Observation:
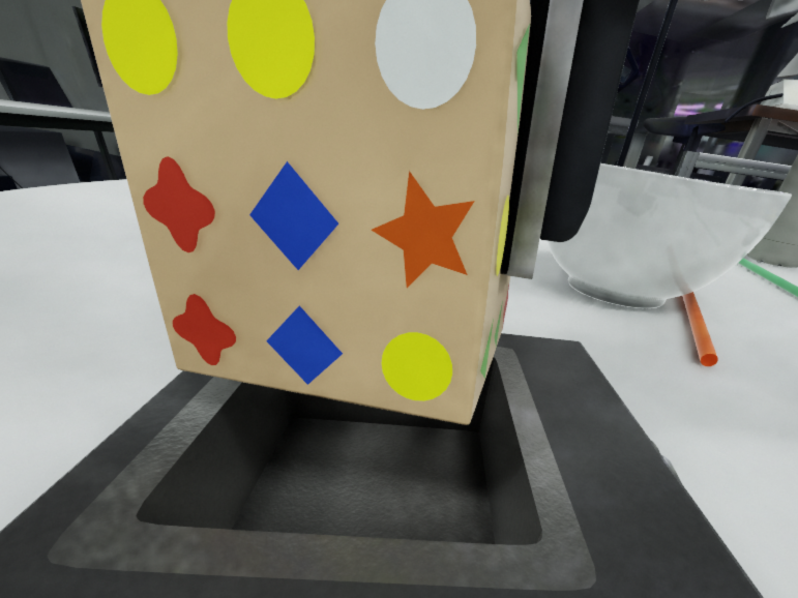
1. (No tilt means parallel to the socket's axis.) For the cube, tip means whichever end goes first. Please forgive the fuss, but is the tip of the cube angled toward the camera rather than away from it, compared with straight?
Yes
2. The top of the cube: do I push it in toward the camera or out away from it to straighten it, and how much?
In toward the camera, 8 degrees
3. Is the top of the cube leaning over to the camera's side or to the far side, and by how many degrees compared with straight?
To the far side, 8 degrees.
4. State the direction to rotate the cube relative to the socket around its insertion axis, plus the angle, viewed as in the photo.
counterclockwise, 15°
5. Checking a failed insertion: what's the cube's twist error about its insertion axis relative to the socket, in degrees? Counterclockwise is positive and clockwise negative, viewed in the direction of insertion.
-15°
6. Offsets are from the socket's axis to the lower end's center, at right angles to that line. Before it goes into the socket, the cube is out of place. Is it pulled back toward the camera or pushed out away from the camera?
Pushed out
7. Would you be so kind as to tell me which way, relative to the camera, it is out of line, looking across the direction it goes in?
Away from the camera
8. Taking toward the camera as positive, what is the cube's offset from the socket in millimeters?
-14 mm
